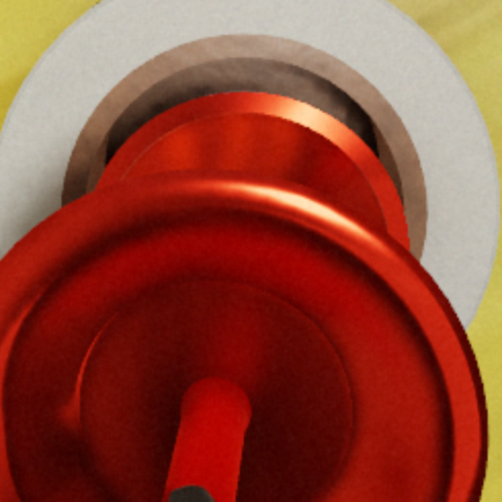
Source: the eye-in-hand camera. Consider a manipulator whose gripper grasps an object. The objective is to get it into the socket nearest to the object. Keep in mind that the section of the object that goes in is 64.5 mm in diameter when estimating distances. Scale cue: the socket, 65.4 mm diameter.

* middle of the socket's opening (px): (244, 215)
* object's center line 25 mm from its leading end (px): (237, 295)
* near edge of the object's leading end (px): (238, 90)
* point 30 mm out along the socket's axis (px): (246, 263)
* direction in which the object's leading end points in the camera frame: [0.08, -0.14, 0.99]
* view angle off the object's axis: 19°
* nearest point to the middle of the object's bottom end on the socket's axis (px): (244, 223)
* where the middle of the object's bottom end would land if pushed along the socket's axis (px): (245, 239)
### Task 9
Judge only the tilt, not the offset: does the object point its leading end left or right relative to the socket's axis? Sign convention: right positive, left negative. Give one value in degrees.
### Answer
4
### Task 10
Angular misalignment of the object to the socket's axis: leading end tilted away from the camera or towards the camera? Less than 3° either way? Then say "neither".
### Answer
neither
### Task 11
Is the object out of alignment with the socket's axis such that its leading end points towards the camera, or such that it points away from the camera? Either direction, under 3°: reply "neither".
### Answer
neither
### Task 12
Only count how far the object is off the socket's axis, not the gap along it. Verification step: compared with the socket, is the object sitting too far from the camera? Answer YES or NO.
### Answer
YES
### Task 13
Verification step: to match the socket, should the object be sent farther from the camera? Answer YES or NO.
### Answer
NO
